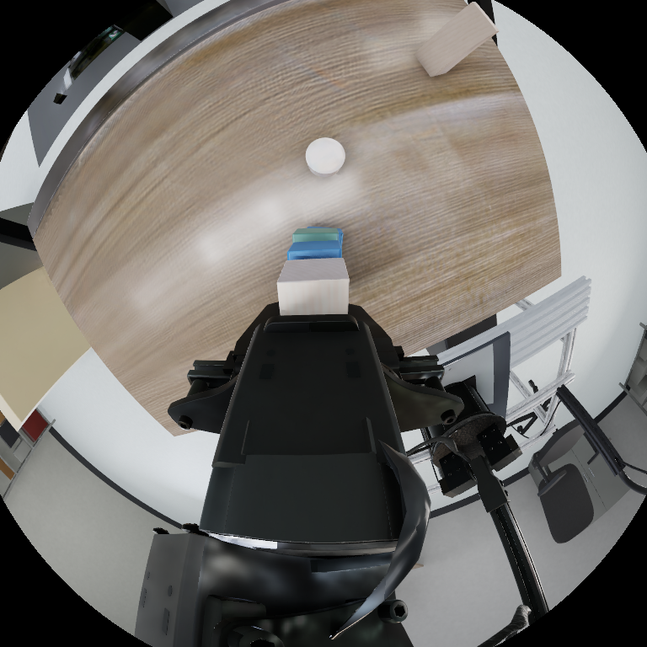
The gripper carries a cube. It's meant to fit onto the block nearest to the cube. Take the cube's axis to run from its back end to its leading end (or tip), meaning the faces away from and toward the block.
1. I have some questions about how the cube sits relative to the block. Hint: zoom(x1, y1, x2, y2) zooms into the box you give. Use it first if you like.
zoom(230, 210, 410, 390)
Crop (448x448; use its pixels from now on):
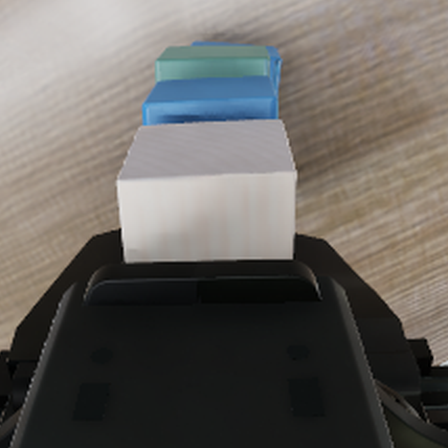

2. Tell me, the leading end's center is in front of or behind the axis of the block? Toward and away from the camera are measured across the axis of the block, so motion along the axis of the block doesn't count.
Behind

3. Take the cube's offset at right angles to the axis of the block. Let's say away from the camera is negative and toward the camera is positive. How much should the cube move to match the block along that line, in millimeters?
+2.1 mm

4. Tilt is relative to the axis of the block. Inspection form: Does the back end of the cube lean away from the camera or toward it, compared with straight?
The back end leans 4.0° away from the camera.

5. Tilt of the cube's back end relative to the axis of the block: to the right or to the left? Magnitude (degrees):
Left, 0.2°

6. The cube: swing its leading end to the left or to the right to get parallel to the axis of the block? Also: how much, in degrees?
Left, 0.2°

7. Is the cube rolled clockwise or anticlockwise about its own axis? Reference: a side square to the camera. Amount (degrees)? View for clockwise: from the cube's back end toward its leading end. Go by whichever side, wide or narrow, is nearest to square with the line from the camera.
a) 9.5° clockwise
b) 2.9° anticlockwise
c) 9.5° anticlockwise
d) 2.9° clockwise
b

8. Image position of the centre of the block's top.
(213, 232)

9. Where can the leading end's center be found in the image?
(213, 249)

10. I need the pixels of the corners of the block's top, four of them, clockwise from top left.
(139, 101), (279, 97), (276, 344), (159, 346)

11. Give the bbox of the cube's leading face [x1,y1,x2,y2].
[138, 119, 282, 354]

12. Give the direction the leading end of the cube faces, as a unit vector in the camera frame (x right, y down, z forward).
[-0.01, -0.53, 0.85]

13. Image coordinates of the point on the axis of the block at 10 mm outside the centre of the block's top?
(213, 251)

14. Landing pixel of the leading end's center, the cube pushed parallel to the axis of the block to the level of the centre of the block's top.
(214, 240)

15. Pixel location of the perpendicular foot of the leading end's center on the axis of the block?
(213, 240)
